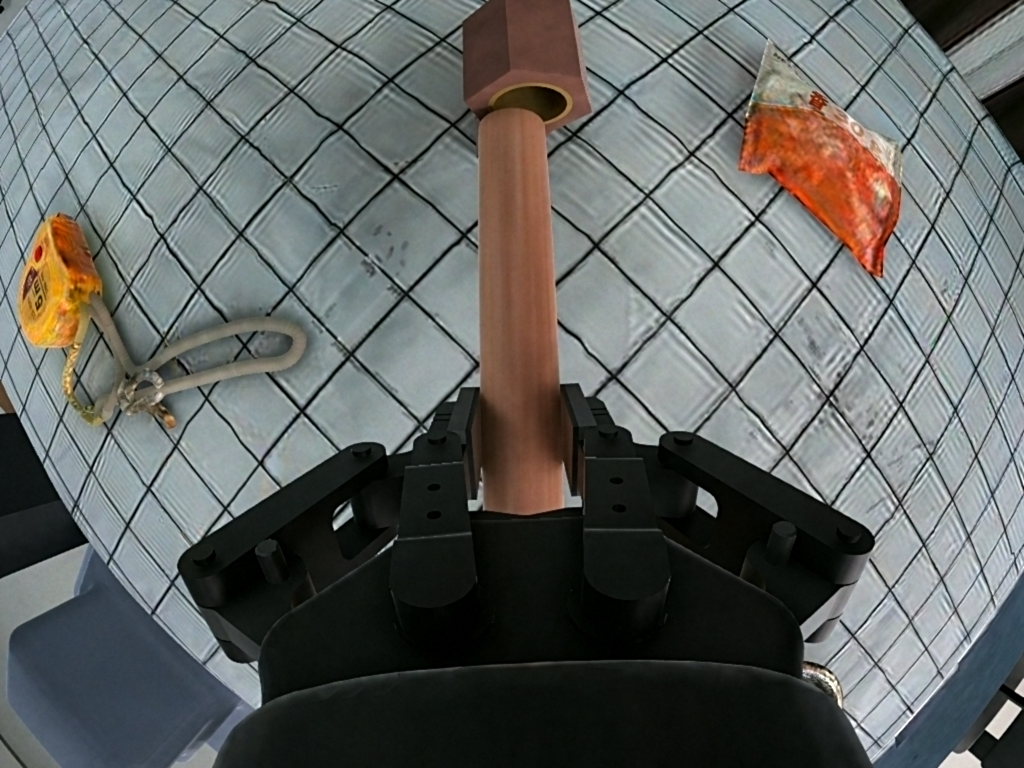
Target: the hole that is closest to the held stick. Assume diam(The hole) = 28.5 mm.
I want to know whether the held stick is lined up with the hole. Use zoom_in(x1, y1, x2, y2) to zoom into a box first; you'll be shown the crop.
zoom_in(290, 0, 660, 370)
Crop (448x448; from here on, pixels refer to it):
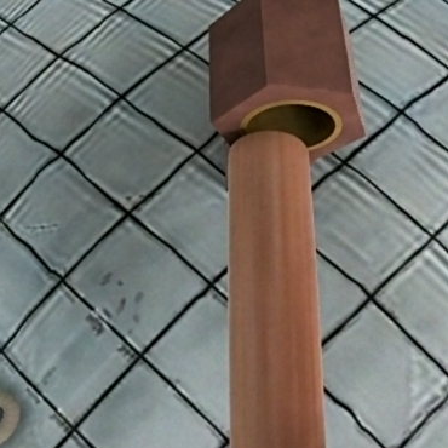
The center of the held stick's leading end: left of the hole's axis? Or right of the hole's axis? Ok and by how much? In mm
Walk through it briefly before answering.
Leading end at (268, 153), hole at (290, 128)
Gap along the axis ≈ 5.0 mm
Pushed straight in, it lands at (267, 140)
Its miss has a component of 24.3 px left
Scale that way ≈ 3.09 px/mm
Offset = 24.3 / 3.09 = 7.9 mm
Answer: 7.9 mm left
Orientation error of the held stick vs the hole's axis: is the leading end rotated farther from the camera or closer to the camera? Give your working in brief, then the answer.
If it were straight, the held stick would be seen about 60° from end-on
It's seen about 51° from end-on
Its tail end leans 60 - 51 = 9° closer to the camera, so its leading end points farther from the camera
Answer: farther
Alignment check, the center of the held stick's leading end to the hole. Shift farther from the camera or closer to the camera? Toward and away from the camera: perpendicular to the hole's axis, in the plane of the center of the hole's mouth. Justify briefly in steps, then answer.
Leading end at (268, 153), hole at (290, 128)
Gap along the axis ≈ 5.0 mm
Pushed straight in, it lands at (267, 140)
Its miss has a component of 11.0 px farther from the camera
Scale that way ≈ 1.55 px/mm
Offset = 11.0 / 1.55 = 7.1 mm
Answer: closer
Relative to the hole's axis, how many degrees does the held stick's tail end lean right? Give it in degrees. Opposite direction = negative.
-1
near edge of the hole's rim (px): (290, 104)
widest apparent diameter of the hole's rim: 89 px
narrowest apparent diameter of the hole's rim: 46 px
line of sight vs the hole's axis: 57°
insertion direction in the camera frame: [-0.05, -1.00, -0.02]
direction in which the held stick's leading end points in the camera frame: [-0.03, -0.99, 0.12]
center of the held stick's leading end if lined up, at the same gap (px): (292, 141)
